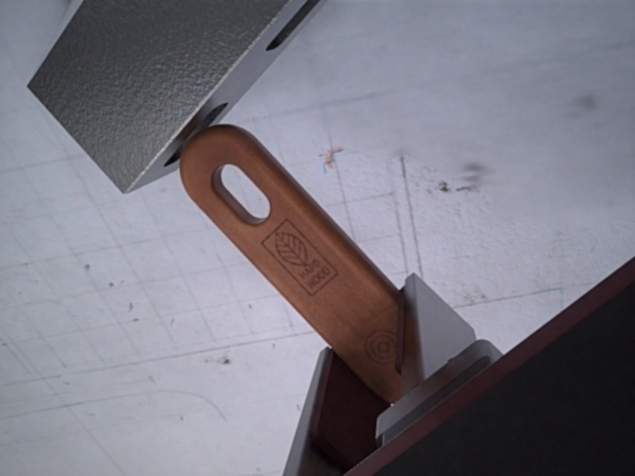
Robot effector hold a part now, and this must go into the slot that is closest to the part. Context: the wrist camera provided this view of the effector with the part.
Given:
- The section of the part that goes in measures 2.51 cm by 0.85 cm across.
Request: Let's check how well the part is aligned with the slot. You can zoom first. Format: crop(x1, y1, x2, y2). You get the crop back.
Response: crop(100, 0, 450, 350)
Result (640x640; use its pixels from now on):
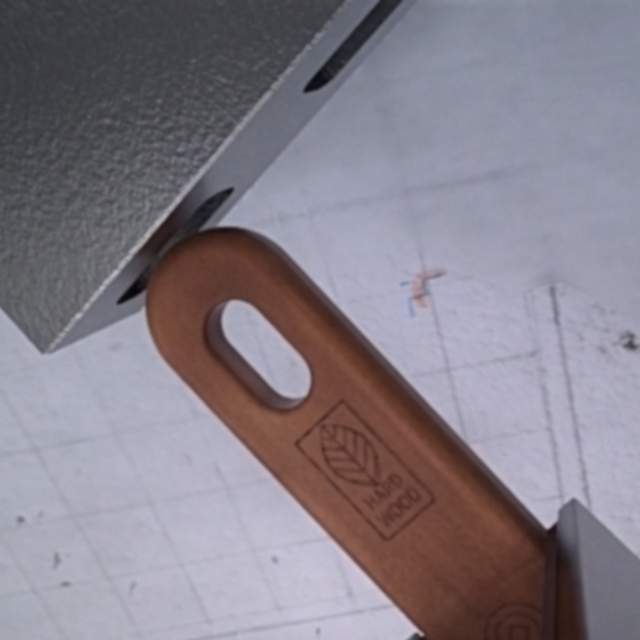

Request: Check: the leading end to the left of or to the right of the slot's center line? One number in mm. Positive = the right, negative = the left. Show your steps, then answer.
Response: Leading end at (170, 249), slot at (174, 247)
Gap along the axis ≈ 0.2 mm
Pushed straight in, it lands at (169, 248)
Its miss has a component of 4.2 px to the left
Scale that way ≈ 6.64 px/mm
Offset = 4.2 / 6.64 = 0.6 mm
Final answer: -0.6

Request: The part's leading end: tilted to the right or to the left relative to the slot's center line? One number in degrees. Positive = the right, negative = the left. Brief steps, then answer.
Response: Leading end at (170, 249)
50 mm back along its center line: (398, 491)
If it were straight, that would be at (392, 497)
The difference has a component of 7.9 px to the right
At about 6.61 px/mm, that's 7.9 / 6.61 = 1.2 mm
Its back end leans asin(1.2 / 50) = 1° that way, so its leading end points to the left
Final answer: -1

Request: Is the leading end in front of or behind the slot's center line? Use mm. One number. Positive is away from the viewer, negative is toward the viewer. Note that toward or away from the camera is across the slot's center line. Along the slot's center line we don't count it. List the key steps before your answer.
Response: Leading end at (170, 249), slot at (174, 247)
Gap along the axis ≈ 0.2 mm
Pushed straight in, it lands at (169, 248)
Its miss has a component of 2.2 px toward the viewer
Scale that way ≈ 1.41 px/mm
Offset = 2.2 / 1.41 = 1.6 mm
Final answer: -1.6

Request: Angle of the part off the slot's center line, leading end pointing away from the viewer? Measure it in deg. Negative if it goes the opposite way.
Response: -1

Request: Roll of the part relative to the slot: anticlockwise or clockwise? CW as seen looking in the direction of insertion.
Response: Clockwise

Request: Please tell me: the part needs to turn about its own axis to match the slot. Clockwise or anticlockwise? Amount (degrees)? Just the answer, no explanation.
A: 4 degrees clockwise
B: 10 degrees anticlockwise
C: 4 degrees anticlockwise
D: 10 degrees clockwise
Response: B
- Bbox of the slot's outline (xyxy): [109, 184, 240, 309]
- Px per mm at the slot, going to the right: 6.6
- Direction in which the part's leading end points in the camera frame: [-0.68, -0.73, -0.04]
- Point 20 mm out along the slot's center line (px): (262, 346)
